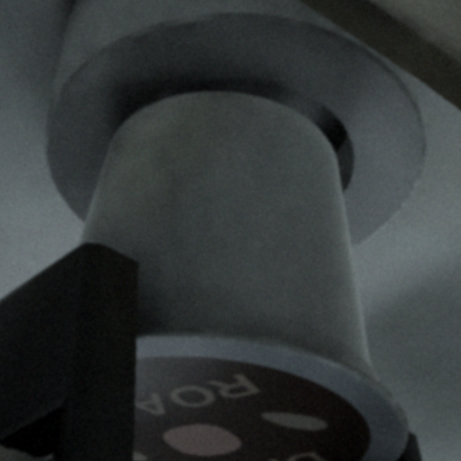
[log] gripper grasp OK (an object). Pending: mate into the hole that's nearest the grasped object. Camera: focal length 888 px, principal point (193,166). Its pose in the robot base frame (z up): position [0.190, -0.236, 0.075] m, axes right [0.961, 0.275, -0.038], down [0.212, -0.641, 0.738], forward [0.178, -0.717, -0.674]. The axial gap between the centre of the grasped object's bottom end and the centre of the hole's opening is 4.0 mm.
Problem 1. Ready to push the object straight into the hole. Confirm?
Not yet. Tilt the object's back end 2° right and 2° towards the camera, pivoting on its leading end. Shift the object 1.8 mm right and 3.3 mm away from the camera. Then slide it straight in.
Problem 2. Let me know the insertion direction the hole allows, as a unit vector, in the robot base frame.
[0.00, 0.00, -1.00]
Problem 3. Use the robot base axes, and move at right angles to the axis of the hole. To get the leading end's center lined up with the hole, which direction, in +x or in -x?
+x
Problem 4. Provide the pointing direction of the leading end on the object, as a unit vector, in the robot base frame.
[0.02, 0.05, -1.00]
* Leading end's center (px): (221,170)
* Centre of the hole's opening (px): (232,166)
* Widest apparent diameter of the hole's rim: 240 px
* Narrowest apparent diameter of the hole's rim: 162 px
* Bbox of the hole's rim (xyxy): [113, 77, 353, 239]
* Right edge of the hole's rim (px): (353,168)
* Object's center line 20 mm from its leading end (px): (214,276)
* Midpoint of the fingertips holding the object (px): (216,359)
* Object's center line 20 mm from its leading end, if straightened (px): (219,272)
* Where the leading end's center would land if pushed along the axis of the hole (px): (222,152)
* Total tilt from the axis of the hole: 3°
